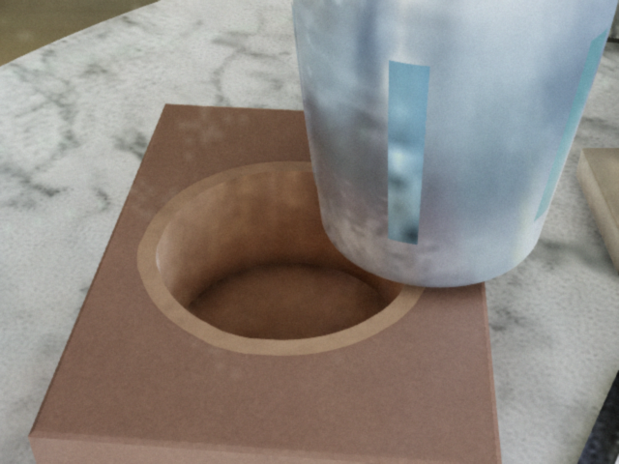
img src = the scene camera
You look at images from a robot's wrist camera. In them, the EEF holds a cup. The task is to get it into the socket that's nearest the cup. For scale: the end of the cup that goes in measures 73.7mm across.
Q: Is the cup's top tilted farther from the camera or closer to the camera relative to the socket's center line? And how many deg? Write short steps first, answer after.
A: Lower end at [426, 220]
50 mm back along its center line: [442, 70]
If it were straight, that would be at [442, 72]
The difference has a component of 1.3 px farther from the camera
At about 1.88 px/mm, that's 1.3 / 1.88 = 0.7 mm
Its top leans asin(0.7 / 50) = 1° that way, so its lower end points closer to the camera
Answer: Farther, 1°
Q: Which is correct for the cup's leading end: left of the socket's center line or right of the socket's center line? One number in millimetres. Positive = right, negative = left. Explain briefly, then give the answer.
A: Lower end at [426, 220], socket at [285, 246]
Gap along the axis ≈ 0.6 mm
Pushed straight in, it lands at [426, 221]
Its miss has a component of 139.6 px right
Scale that way ≈ 3.4 px/mm
Offset = 139.6 / 3.4 = 41.1 mm
Answer: 41.1
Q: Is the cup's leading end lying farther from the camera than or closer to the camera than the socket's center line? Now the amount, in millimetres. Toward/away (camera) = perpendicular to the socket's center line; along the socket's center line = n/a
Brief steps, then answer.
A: Lower end at [426, 220], socket at [285, 246]
Gap along the axis ≈ 0.6 mm
Pushed straight in, it lands at [426, 221]
Its miss has a component of 30.9 px farther from the camera
Scale that way ≈ 2.16 px/mm
Offset = 30.9 / 2.16 = 14.3 mm
Answer: Farther, 14.3 mm
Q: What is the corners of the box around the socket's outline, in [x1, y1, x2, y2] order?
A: [156, 170, 413, 339]
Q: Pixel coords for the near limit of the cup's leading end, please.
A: [430, 291]
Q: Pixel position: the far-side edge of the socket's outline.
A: [296, 170]
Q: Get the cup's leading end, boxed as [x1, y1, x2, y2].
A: [323, 161, 533, 291]
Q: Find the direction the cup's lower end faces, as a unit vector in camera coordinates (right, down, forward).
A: [0.00, 0.78, 0.63]
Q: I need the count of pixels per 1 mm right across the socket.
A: 3.4
